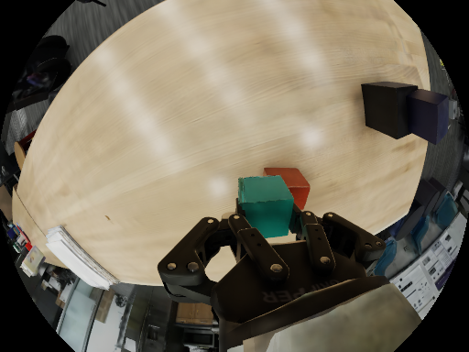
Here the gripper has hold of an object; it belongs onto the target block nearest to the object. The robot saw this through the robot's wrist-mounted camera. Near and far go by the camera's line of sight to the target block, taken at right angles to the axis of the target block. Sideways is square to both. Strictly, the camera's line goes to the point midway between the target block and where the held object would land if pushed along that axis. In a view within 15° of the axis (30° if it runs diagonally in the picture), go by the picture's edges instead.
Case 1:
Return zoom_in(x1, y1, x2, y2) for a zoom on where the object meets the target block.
zoom_in(130, 80, 340, 290)
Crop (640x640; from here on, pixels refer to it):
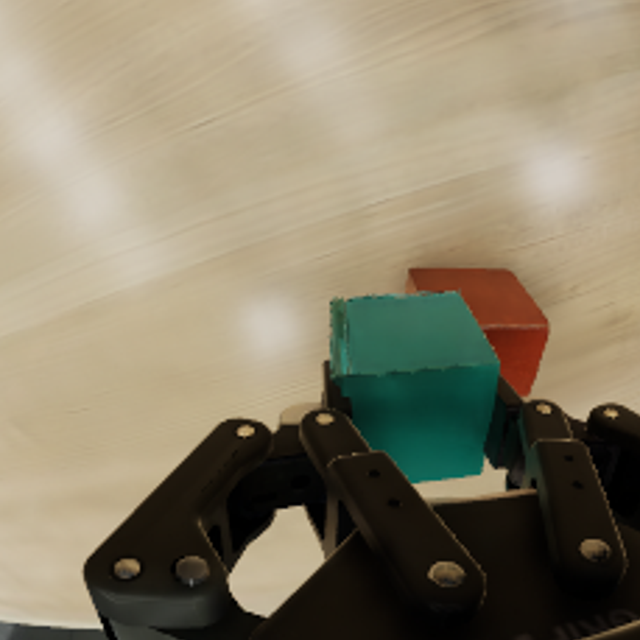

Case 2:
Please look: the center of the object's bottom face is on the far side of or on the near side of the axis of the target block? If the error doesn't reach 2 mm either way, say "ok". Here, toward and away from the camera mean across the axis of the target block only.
near side

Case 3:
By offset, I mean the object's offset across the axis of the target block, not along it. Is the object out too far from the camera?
No

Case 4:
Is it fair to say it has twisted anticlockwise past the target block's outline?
Yes
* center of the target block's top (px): x=481, y=378

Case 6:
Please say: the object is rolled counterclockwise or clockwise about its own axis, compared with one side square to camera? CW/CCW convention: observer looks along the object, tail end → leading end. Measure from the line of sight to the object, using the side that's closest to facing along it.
clockwise
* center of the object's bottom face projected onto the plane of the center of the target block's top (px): x=395, y=344

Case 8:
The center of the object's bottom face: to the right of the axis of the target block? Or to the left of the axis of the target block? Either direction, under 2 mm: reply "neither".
left

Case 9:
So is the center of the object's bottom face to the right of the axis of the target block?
no
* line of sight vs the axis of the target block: 43°
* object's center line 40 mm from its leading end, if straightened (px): x=415, y=425

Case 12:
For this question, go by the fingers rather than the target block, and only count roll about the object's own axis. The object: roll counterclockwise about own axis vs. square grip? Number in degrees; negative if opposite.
5
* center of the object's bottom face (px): x=396, y=349

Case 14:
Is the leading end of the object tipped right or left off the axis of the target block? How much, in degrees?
left, 2°
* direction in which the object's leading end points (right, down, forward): [-0.02, -0.42, 0.91]

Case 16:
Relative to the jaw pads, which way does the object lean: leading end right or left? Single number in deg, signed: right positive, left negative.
0

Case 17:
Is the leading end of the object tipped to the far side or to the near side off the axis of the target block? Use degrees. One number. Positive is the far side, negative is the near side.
4

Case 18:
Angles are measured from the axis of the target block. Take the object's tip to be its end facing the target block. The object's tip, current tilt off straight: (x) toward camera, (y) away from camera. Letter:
y
